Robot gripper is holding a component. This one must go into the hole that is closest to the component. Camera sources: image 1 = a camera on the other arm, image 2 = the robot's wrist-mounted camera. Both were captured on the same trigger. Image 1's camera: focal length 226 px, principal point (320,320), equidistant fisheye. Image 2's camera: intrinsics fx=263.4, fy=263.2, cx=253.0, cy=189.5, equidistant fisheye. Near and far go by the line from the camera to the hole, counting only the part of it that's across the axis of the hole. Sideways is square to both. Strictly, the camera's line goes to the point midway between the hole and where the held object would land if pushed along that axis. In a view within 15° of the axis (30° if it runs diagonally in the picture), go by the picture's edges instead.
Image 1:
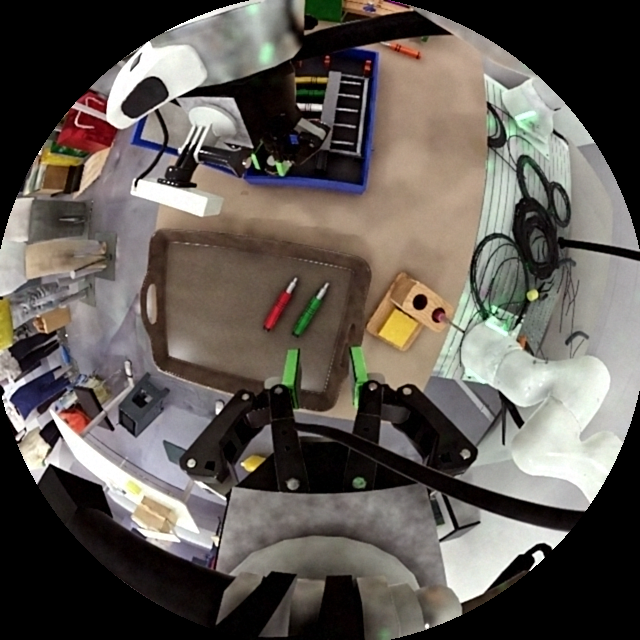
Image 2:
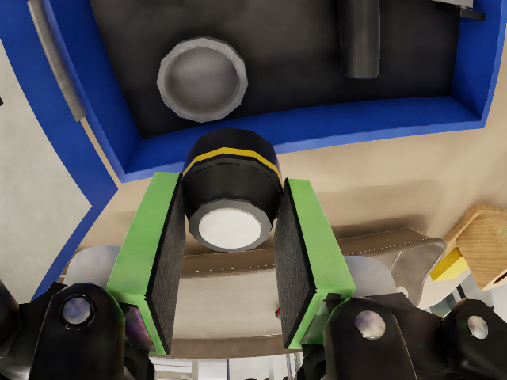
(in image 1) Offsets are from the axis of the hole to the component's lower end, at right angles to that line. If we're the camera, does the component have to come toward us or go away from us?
away from us
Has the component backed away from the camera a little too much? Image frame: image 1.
No
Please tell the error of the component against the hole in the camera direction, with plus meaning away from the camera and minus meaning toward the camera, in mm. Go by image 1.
-18.4 mm
